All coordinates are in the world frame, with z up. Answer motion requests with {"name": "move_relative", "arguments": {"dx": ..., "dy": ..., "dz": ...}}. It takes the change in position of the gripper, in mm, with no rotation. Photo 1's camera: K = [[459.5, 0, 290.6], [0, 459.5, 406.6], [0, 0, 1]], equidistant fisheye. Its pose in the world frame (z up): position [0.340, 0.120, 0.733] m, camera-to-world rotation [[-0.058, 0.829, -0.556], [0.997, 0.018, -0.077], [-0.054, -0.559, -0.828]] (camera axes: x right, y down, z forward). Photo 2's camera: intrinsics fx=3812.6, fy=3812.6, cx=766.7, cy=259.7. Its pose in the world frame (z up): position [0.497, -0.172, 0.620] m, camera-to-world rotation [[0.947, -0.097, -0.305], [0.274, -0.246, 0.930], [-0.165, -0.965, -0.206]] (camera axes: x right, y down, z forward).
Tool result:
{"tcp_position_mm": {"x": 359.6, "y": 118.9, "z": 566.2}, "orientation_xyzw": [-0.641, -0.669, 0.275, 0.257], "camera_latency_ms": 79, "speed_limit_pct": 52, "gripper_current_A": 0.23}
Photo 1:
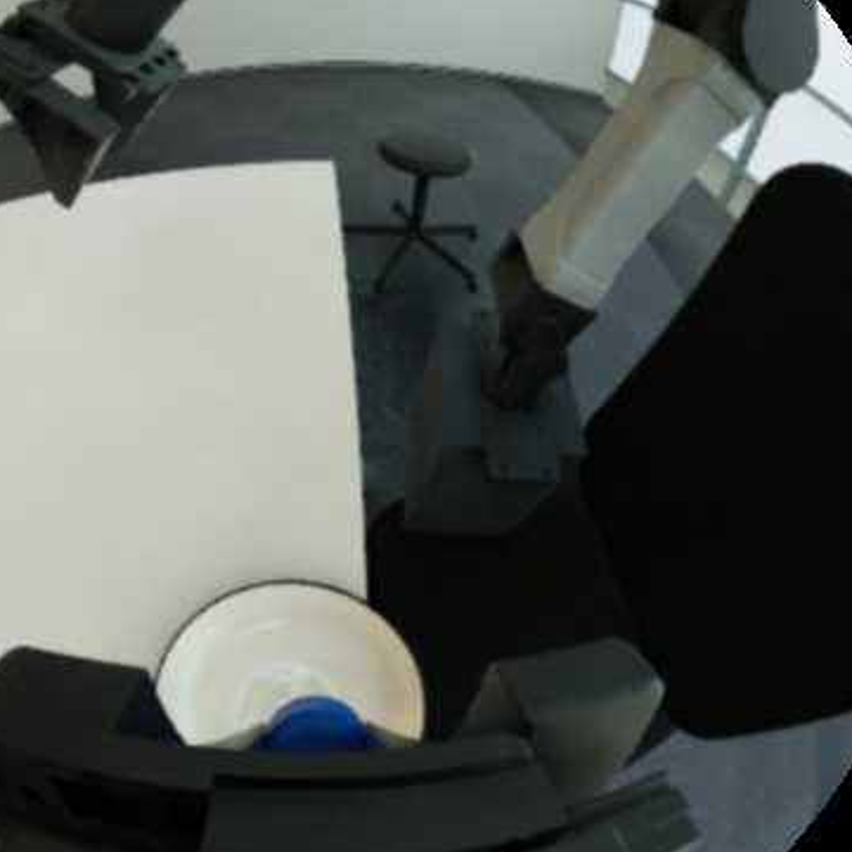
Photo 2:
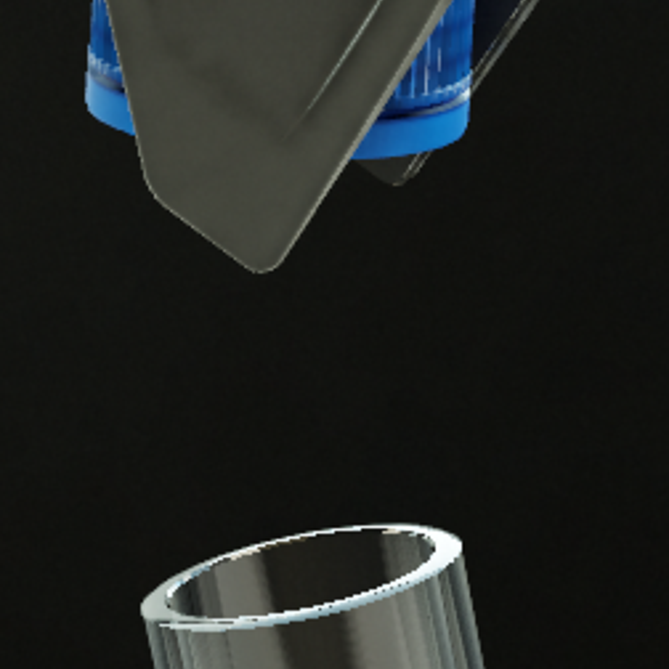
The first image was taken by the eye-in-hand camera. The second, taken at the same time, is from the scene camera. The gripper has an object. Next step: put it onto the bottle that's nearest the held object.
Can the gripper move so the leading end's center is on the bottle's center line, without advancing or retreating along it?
{"name": "move_relative", "arguments": {"dx": 2.0, "dy": -17.0, "dz": 0.0}}
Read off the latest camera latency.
79 ms
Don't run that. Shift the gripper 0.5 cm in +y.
{"name": "move_relative", "arguments": {"dx": 0.0, "dy": 5.0, "dz": 0.0}}
